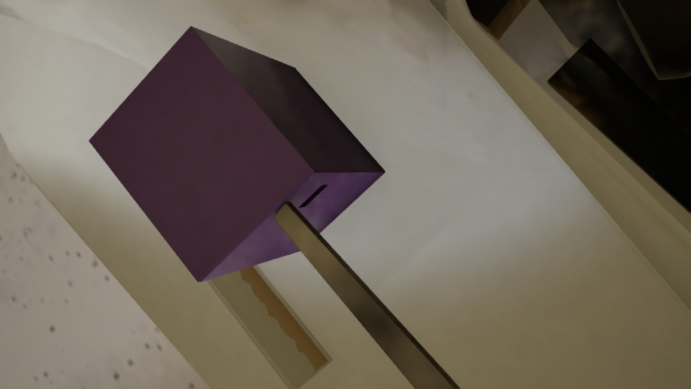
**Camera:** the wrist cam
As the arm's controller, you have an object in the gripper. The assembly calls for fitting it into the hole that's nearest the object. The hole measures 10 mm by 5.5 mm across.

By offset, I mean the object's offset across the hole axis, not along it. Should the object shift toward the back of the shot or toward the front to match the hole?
Toward the back

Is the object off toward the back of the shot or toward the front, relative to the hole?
Toward the front

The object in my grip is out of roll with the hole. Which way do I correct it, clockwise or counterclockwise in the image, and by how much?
Clockwise, by 7°.

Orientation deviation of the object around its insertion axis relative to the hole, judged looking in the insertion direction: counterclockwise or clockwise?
counterclockwise

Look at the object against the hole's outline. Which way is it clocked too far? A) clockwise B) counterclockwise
B

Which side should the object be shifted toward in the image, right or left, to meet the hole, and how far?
Right, 9 mm

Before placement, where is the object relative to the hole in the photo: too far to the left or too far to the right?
It's too far to the left.

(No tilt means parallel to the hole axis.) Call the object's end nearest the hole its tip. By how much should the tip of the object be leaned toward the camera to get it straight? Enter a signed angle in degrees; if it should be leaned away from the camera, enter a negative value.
11°

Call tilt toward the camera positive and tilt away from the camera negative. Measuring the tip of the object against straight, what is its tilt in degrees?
-11°

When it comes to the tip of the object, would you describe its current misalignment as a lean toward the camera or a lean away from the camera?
Away
